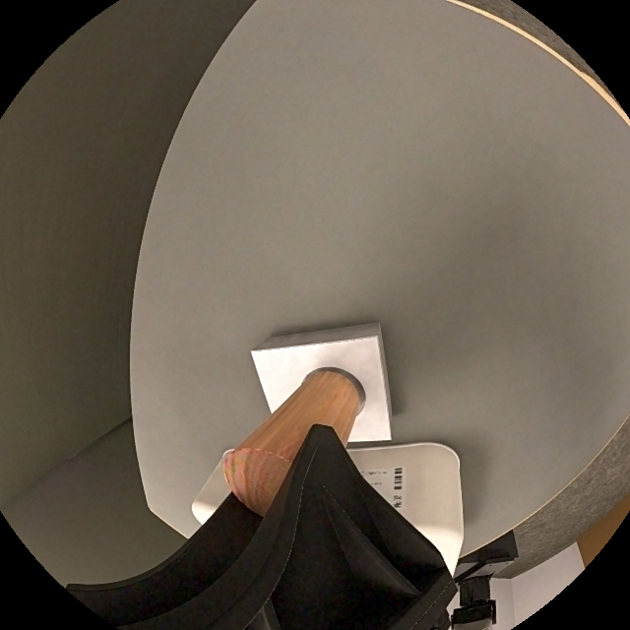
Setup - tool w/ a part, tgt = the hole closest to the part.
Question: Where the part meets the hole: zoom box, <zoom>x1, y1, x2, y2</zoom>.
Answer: <zoom>260, 270, 550, 560</zoom>
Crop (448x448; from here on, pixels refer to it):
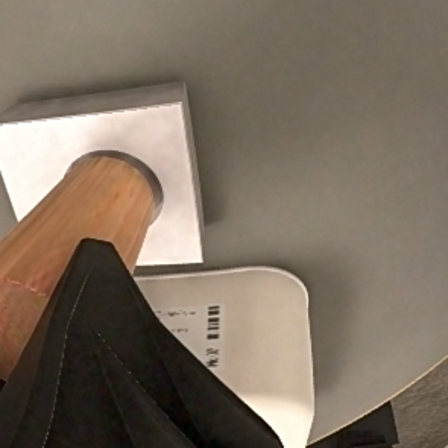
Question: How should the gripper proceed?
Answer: Swing the part's rear end 4.1° to the right and 7.4° away from the viewer, pivoting on its leading end. Then guide it straight in.
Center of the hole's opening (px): (111, 195)
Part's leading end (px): (106, 201)
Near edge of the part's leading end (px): (123, 160)
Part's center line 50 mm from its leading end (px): (69, 260)
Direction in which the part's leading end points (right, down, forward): [0.30, -0.11, 0.95]
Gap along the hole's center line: 5.7 mm
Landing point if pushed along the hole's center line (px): (109, 194)
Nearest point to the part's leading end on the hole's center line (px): (108, 202)
